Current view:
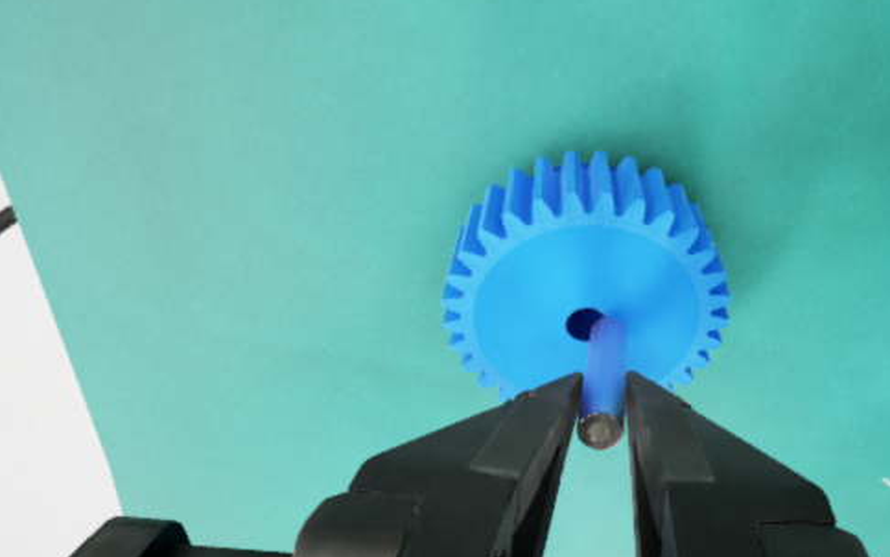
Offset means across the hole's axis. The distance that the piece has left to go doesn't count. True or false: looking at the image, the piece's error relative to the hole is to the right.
True
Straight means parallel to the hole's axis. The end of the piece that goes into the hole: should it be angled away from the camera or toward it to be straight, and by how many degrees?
Toward the camera, 12°
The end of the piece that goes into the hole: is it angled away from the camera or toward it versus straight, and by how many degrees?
Away from the camera, 12°
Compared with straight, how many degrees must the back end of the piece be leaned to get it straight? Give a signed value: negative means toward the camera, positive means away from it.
+12°
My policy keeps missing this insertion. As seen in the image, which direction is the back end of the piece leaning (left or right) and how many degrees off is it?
Left, 6 degrees
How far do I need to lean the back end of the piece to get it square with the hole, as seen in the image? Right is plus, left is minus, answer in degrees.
6°
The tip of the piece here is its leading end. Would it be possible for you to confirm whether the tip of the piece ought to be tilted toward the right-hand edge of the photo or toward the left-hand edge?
It ought to be tilted toward the left-hand edge.
